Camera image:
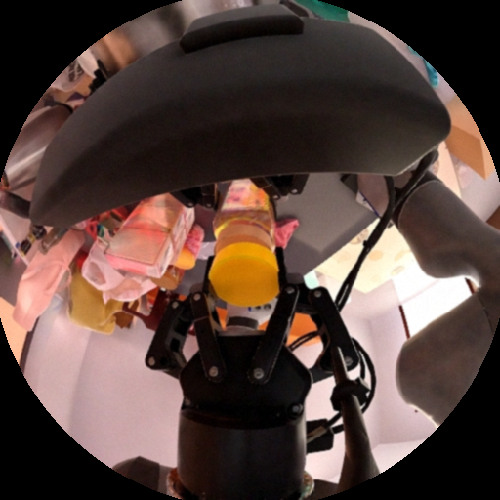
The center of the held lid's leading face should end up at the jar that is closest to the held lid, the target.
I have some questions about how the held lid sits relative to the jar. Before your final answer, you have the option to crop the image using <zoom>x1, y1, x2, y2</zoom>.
<zoom>200, 210, 310, 320</zoom>
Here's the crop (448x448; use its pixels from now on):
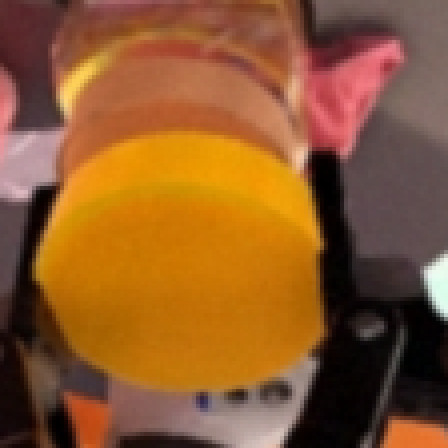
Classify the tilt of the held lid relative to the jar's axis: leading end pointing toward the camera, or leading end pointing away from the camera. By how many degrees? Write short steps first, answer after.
If it were straight, the held lid would be seen about 55° from end-on
It's seen about 42° from end-on
Its rear end leans 55 - 42 = 13° toward the camera, so its leading end points away from the camera
Answer: Away, 13 deg
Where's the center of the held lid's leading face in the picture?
[189, 250]
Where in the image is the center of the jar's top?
[174, 187]
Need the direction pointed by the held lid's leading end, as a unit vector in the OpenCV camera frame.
[0.06, -0.57, 0.82]
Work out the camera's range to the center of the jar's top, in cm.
16.3 cm
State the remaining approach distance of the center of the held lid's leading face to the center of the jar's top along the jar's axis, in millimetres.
17.4 mm
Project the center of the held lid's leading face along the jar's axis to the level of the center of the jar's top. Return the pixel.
[196, 187]
